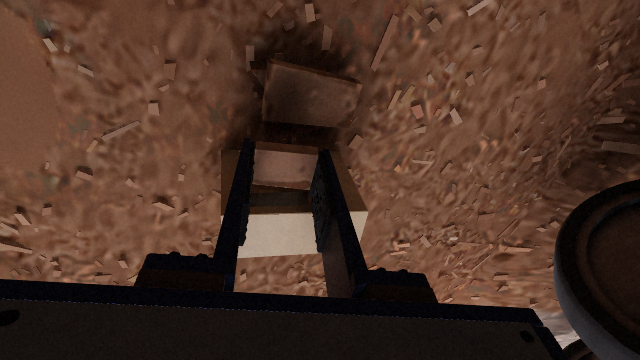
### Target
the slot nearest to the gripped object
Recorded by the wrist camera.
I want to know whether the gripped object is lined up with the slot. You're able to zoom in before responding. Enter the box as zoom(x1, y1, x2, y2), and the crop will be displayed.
zoom(220, 110, 340, 230)
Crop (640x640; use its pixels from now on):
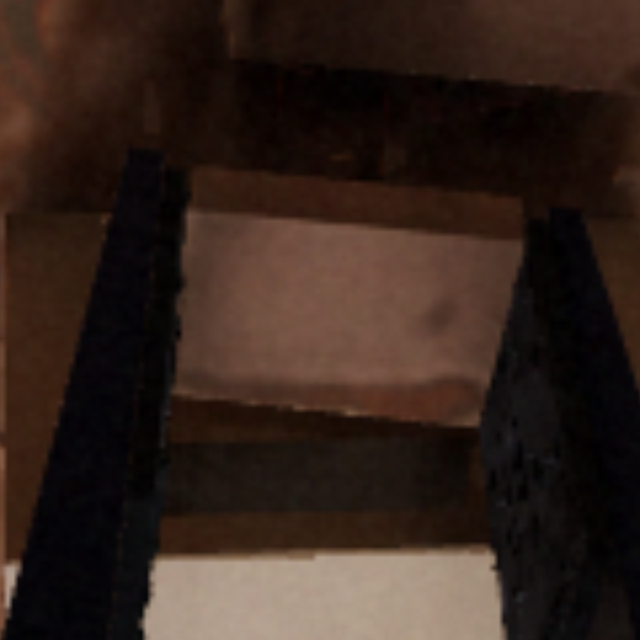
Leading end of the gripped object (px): (323, 392)
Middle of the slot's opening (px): (312, 475)
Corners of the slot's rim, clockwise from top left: (128, 442), (474, 437), (496, 507), (134, 516)
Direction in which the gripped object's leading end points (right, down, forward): [-0.15, 0.79, 0.60]
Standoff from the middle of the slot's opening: 9.4 mm
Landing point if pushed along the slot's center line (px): (316, 463)
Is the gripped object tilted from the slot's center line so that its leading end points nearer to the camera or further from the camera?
Further
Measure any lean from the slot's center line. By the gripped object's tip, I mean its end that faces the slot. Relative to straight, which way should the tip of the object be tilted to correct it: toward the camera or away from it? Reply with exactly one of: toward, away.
toward
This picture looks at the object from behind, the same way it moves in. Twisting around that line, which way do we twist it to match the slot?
Counterclockwise.
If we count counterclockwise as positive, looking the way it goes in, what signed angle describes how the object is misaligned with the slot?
-9°
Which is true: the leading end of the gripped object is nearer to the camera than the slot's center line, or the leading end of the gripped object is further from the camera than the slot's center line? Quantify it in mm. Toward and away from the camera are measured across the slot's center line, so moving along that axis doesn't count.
2.2 mm further
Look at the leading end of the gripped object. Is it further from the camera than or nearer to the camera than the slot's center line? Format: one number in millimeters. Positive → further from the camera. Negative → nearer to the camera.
2.2
